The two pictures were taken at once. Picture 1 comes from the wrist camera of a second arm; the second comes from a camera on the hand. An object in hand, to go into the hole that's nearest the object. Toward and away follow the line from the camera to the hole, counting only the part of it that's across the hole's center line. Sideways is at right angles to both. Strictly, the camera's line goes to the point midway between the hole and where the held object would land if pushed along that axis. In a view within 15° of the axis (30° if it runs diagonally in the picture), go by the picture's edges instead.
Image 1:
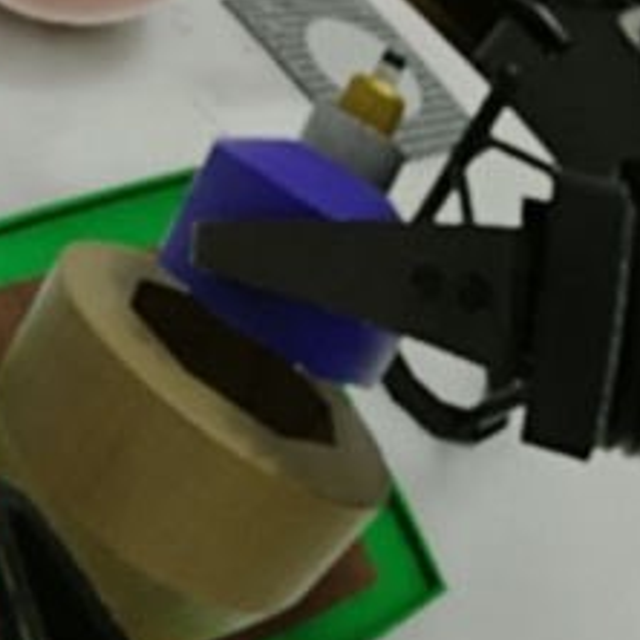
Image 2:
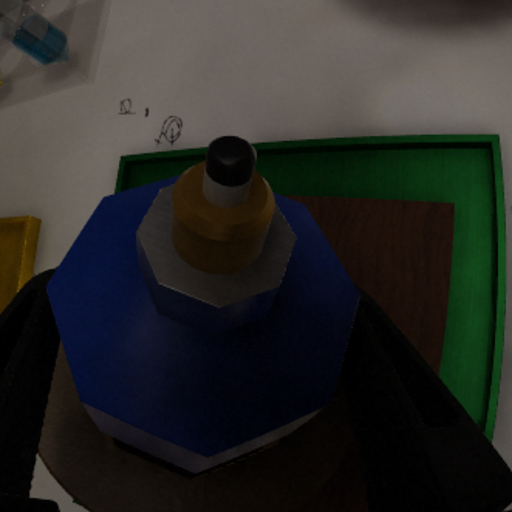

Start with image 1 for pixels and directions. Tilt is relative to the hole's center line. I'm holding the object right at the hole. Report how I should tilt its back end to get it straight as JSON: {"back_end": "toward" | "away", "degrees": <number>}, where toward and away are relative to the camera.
{"back_end": "toward", "degrees": 2}

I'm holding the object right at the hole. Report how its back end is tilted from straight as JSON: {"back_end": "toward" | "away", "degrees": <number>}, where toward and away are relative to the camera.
{"back_end": "away", "degrees": 2}

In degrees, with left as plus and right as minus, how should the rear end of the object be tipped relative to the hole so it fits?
-4°

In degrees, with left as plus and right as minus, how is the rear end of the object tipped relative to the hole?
+4°

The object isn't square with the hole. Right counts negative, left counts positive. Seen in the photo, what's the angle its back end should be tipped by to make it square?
-4°
